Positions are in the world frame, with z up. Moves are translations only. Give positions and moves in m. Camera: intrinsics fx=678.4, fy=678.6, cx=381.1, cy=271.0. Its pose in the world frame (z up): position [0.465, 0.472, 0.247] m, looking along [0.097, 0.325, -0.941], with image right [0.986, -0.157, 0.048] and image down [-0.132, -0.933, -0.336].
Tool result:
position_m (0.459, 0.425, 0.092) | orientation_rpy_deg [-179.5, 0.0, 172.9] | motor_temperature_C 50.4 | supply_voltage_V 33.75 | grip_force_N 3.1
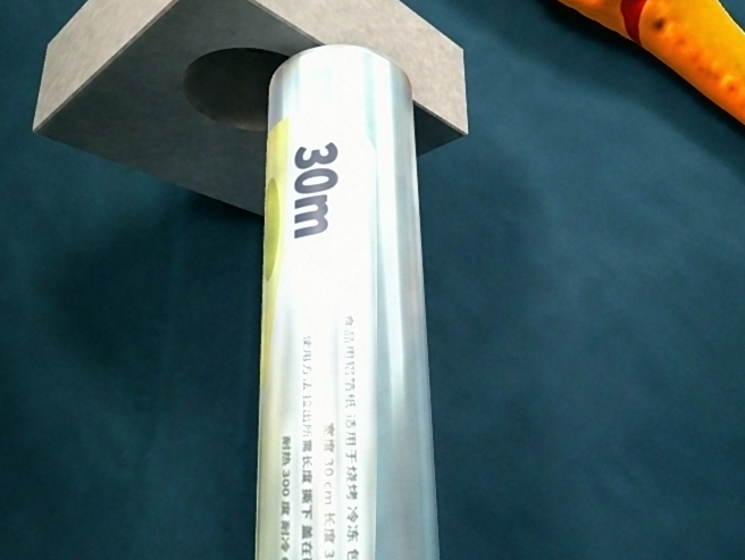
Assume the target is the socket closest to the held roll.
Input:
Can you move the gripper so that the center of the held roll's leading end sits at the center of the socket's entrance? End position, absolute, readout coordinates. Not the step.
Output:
(0.436, 0.429, 0.087)
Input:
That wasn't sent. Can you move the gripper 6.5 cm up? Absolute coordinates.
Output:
(0.459, 0.425, 0.157)
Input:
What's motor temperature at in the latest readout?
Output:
50.4 C
